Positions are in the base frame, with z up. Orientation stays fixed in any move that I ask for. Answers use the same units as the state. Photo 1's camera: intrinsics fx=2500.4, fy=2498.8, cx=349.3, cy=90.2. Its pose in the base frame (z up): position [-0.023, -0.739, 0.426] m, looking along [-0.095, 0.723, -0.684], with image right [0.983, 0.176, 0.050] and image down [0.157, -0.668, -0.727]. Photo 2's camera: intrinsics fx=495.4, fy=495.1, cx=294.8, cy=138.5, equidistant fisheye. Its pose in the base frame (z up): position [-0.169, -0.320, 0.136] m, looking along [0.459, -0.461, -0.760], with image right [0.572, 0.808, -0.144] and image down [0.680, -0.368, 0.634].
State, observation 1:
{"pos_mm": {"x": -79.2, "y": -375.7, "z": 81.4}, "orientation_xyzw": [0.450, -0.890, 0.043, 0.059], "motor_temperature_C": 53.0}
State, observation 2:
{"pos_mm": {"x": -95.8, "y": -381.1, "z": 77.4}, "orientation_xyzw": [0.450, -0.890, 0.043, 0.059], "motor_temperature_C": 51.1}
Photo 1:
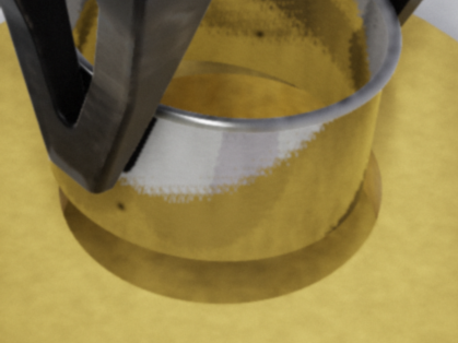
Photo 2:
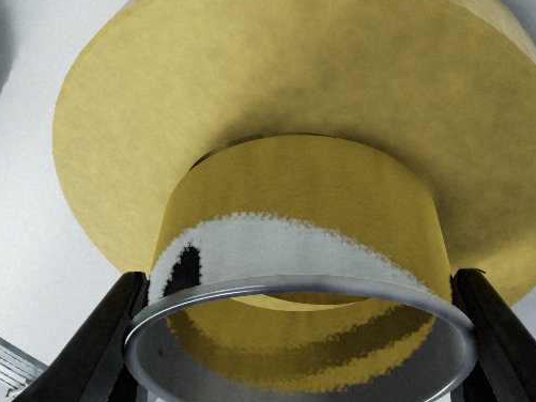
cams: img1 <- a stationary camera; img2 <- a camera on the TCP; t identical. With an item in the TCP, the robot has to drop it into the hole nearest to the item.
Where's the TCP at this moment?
{"x": -95.8, "y": -381.1, "z": 77.4}

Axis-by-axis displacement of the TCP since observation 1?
{"x": -16.6, "y": -5.4, "z": -4.0}

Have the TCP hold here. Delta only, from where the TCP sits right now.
{"x": 0.0, "y": 0.0, "z": 0.0}

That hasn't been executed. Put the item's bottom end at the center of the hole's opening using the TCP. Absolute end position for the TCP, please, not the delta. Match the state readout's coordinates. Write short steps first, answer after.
Now at {"x": -95.8, "y": -381.1, "z": 77.4}
Move by {"x": 3.4, "y": -2.1, "z": -5.4}
x: -95.8 + 3.4 = -92.4
y: -381.1 - 2.1 = -383.2
z: 77.4 - 5.4 = 72.0
Answer: {"x": -92.4, "y": -383.2, "z": 72.0}

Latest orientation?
[0.450, -0.890, 0.043, 0.059]
